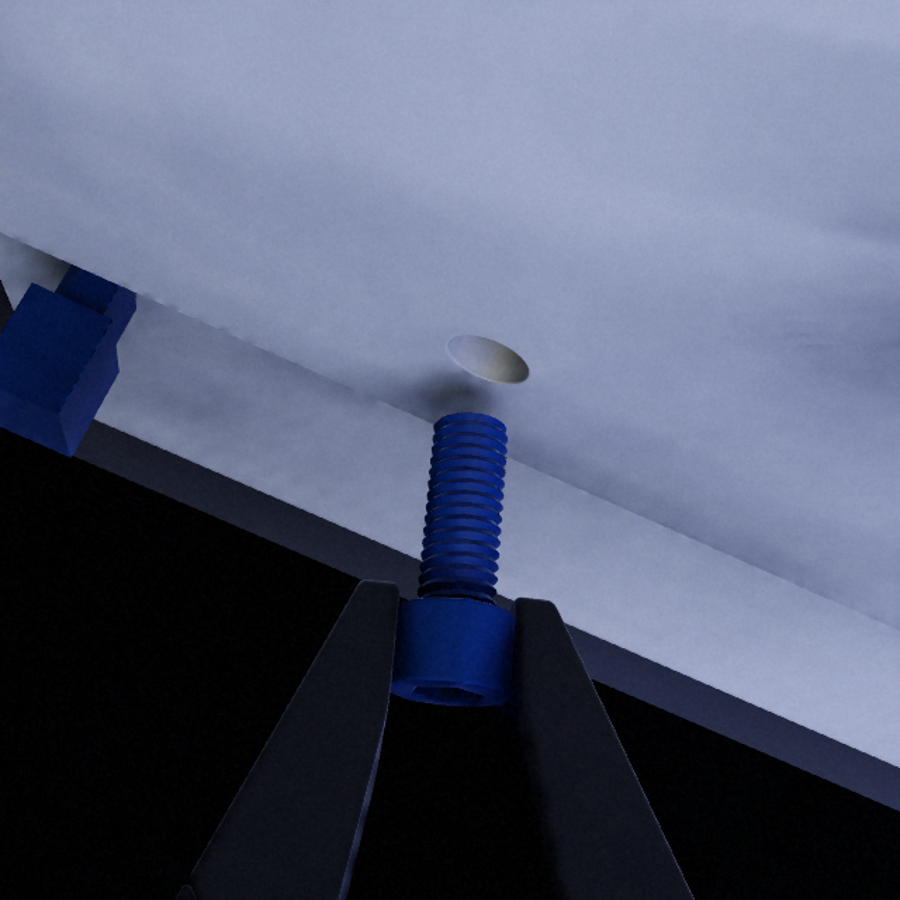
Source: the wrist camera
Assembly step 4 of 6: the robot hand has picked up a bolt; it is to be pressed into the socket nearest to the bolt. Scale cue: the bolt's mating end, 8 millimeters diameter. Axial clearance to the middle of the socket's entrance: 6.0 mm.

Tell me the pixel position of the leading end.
[471, 428]

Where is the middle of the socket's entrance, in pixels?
[487, 361]

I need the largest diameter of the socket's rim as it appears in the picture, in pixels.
84

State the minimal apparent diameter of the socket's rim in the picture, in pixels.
38

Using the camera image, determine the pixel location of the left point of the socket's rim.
[448, 344]

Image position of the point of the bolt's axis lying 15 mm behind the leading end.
[459, 561]

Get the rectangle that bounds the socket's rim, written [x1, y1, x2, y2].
[447, 336, 528, 384]

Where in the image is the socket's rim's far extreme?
[480, 378]

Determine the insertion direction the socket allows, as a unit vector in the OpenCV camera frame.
[0.35, -0.86, 0.36]

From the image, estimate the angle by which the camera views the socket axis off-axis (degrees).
63

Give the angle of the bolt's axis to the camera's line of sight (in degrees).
65

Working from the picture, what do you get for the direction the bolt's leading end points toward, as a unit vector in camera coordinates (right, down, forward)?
[0.09, -0.91, 0.39]

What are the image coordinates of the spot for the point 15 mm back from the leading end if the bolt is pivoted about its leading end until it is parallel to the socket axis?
[420, 553]

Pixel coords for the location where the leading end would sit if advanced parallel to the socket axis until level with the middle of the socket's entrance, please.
[490, 381]

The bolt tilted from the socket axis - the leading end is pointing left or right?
left

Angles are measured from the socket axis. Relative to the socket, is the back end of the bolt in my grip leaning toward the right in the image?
Yes

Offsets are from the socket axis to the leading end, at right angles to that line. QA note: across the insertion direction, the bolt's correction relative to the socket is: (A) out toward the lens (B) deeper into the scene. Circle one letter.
A
